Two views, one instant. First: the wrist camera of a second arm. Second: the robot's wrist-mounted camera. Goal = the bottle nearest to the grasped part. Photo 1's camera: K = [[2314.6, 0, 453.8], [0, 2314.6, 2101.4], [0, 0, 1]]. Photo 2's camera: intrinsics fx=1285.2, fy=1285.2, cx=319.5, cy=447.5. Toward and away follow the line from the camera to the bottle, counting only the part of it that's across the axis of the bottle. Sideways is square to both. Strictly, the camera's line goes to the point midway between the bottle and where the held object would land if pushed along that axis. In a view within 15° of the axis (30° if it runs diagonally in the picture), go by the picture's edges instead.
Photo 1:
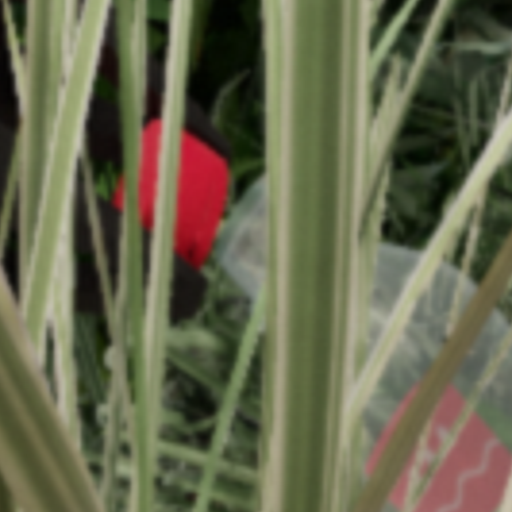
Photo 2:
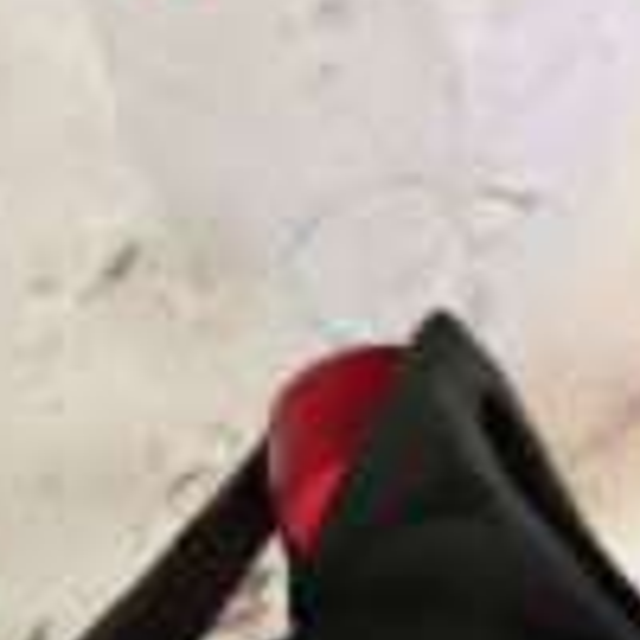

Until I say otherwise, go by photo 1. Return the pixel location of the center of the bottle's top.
[247, 217]

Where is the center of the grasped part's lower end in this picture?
[196, 229]

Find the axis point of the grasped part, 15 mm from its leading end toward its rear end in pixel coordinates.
[144, 193]

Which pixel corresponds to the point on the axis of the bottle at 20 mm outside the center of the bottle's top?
[189, 150]

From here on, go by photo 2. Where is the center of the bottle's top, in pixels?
[415, 328]

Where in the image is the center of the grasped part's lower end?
[371, 415]

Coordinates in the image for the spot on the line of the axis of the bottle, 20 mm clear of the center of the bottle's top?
[467, 424]

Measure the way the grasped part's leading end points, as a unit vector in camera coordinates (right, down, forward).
[-0.11, -0.80, 0.60]

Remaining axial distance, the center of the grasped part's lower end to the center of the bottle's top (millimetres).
10.0 mm

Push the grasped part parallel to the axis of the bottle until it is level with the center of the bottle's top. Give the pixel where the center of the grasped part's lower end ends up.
[348, 368]

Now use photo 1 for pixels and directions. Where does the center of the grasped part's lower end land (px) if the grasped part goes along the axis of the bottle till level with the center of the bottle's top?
[225, 261]

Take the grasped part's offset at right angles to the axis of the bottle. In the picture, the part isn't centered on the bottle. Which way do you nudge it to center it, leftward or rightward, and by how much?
Rightward, 10.9 mm

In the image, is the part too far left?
Yes

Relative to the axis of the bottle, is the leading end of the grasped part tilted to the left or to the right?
Right

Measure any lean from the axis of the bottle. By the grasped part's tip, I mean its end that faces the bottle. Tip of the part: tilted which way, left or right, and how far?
13° to the right

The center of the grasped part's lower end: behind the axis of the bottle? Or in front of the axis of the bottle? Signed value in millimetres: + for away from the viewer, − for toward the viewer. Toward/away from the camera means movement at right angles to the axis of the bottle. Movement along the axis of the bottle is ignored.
-4.6

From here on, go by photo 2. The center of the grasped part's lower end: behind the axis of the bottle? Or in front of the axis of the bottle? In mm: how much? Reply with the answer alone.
Behind, 1.1 mm
